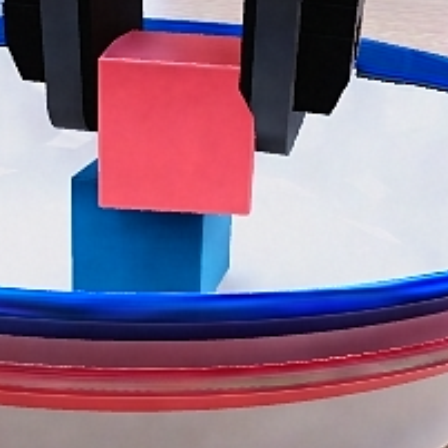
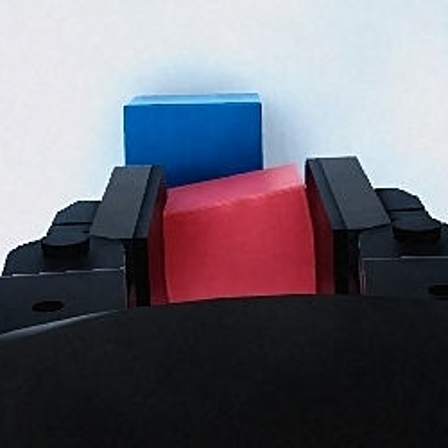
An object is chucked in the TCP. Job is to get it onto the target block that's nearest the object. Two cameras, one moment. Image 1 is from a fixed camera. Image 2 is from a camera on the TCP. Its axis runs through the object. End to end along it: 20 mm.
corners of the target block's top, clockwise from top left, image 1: (68, 176), (117, 140), (236, 154), (204, 193)

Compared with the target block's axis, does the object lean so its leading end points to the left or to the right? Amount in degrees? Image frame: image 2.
0°
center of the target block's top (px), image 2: (193, 173)

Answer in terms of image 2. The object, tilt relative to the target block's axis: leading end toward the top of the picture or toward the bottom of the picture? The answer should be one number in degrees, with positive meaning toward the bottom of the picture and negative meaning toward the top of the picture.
-1

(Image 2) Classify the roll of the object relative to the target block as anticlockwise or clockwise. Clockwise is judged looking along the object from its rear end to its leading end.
anticlockwise

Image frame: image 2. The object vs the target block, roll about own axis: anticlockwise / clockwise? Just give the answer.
anticlockwise

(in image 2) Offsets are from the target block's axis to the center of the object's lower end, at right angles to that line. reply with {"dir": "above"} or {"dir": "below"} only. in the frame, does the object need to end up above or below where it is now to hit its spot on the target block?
{"dir": "above"}

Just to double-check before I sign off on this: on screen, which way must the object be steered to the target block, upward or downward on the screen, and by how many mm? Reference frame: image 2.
Upward, 10 mm
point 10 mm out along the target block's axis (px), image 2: (191, 182)
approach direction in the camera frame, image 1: [-0.07, 0.94, 0.33]
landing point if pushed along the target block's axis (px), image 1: (181, 190)
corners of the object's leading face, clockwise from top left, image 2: (159, 190), (296, 161), (324, 294), (187, 322)

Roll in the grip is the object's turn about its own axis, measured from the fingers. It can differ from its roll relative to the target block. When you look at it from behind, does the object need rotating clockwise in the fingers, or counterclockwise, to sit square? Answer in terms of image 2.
clockwise

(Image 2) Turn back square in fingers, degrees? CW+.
+9°
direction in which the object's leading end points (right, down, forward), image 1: [-0.07, 0.94, 0.34]
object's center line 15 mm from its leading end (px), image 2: (242, 265)
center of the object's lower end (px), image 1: (181, 187)
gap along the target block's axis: 0 mm
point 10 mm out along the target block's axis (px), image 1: (159, 101)
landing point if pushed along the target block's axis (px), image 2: (242, 241)
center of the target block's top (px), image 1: (157, 164)
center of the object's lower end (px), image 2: (242, 242)

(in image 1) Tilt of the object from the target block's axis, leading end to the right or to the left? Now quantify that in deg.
0°
